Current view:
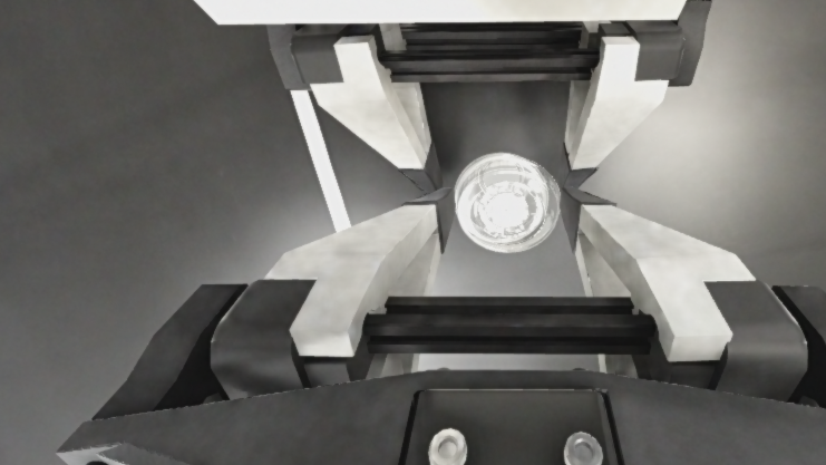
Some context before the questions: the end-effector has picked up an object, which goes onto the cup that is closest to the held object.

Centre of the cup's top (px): (501, 199)
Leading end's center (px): (507, 204)
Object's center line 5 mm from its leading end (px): (507, 210)
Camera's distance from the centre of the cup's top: 17.4 cm
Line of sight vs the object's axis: 34°
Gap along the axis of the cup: 5.7 mm
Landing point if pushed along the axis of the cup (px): (507, 199)
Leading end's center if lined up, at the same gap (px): (501, 204)
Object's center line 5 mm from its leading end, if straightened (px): (507, 208)
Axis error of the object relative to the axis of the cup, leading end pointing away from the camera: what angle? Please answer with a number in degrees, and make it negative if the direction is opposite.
-12
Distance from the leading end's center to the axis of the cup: 3.0 mm
